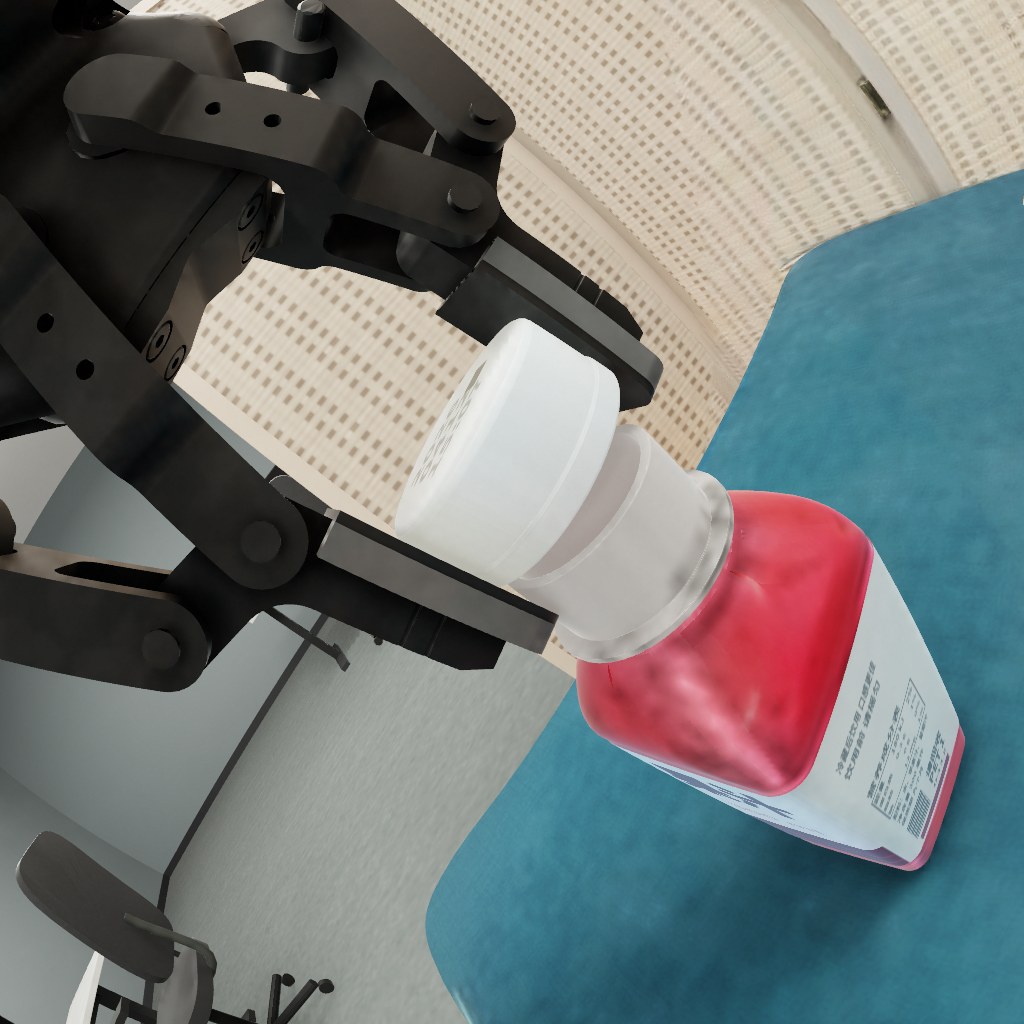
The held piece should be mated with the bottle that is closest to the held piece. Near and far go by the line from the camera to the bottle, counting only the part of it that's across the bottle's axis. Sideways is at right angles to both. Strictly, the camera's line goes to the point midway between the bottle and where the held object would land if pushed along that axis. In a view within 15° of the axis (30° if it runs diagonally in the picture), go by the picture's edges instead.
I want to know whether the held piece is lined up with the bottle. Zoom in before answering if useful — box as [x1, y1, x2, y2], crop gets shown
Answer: [400, 300, 790, 690]
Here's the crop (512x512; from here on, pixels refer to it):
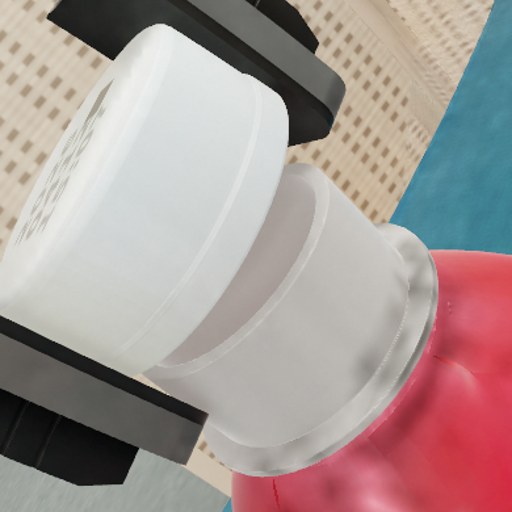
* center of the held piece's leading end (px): (185, 229)
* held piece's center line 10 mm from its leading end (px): (117, 189)
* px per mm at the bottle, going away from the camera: 3.2
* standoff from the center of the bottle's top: 6.2 mm
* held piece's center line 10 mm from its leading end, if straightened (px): (125, 177)
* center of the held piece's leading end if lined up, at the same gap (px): (187, 234)
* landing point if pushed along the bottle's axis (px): (220, 259)
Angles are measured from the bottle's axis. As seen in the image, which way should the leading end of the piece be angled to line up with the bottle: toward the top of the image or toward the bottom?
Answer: bottom
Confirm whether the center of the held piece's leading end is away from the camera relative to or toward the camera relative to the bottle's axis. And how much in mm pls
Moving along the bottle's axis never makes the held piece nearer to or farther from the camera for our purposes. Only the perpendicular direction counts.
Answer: away, 1.8 mm
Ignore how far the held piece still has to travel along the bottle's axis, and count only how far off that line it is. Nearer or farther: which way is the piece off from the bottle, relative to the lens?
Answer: Farther
